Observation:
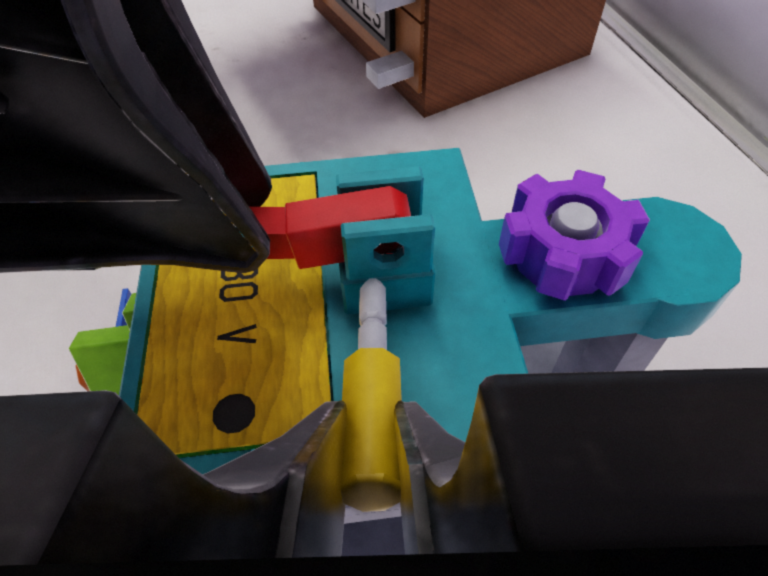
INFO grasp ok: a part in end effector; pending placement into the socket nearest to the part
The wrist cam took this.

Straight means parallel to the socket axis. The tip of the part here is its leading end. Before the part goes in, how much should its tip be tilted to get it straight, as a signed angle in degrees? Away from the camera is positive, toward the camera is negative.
-13°
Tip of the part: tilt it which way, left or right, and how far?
4° to the left
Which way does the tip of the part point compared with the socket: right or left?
Right
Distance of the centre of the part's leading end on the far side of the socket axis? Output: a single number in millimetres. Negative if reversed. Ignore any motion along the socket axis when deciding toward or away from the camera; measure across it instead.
+8.5
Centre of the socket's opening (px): [389, 255]
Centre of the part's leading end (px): [373, 283]
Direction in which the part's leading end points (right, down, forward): [-0.01, -0.66, 0.75]
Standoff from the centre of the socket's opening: 3.7 mm
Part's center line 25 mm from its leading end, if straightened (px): [381, 351]
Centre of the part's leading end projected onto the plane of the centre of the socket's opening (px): [372, 274]
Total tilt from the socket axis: 14°
